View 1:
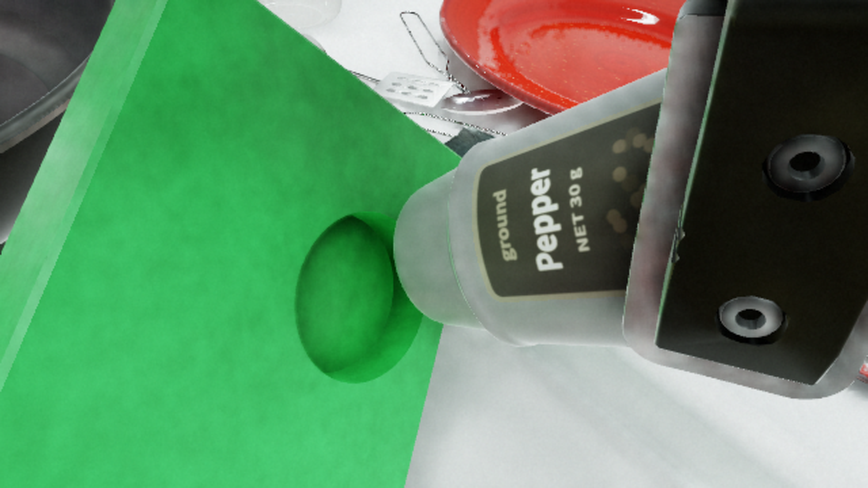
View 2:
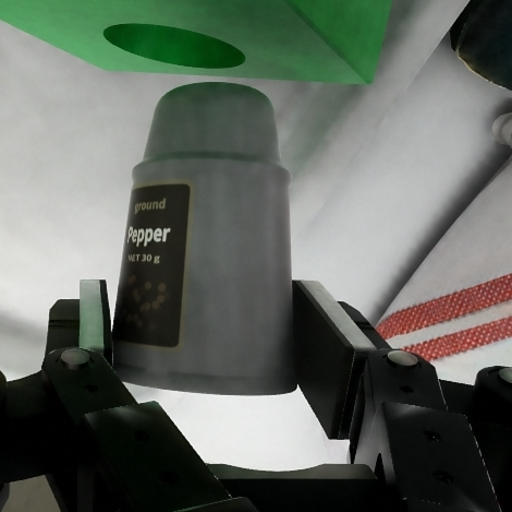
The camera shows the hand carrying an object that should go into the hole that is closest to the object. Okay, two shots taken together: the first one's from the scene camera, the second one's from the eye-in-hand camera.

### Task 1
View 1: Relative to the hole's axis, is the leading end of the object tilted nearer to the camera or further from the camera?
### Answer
nearer
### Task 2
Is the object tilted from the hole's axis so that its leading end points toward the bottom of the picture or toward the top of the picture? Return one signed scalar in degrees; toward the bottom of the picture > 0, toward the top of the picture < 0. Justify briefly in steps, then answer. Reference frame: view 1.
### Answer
Leading end at [430, 256]
30 mm back along its center line: [560, 232]
If it were straight, that would be at [558, 263]
The difference has a component of 31.4 px toward the top of the picture
At about 5.68 px/mm, that's 31.4 / 5.68 = 5.5 mm
Its back end leans asin(5.5 / 30) = 11° that way, so its leading end points toward the bottom of the picture
Answer: 11
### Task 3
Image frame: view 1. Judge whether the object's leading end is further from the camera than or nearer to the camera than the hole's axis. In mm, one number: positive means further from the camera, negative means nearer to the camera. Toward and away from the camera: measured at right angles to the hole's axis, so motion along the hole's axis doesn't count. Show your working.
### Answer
View 1: leading end at [430, 256], hole at [368, 296]
View 2: leading end at [214, 93], hole at [173, 47]
Let g be the gap along the axis, d the offset away from view 1's camera, and s the offset downward in view 1
s ≈ -9.8 mm
In view 1 it looks 11.6 mm out along the axis: 0.67 g + 0.74 d + 0.05 s = 11.6
In view 2 it looks 8.8 mm out along the axis: 0.97 g + 0.16 d + 0.17 s = 8.8
Solving: g = 9.5 mm, d = 7.7 mm
Answer: 7.7
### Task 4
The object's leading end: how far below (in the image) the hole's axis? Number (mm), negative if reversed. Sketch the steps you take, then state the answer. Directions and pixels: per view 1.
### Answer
Leading end at [430, 256], hole at [368, 296]
Gap along the axis ≈ 9.5 mm
Pushed straight in, it lands at [398, 254]
Its miss has a component of 45.0 px toward the top of the picture
Scale that way ≈ 4.6 px/mm
Offset = 45.0 / 4.6 = 9.8 mm
Answer: -9.8
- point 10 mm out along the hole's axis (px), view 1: [401, 301]
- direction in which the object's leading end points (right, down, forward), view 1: [-0.77, 0.15, 0.62]
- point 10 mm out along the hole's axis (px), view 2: [165, 87]
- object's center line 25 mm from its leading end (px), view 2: [209, 194]
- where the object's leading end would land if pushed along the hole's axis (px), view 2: [223, 55]
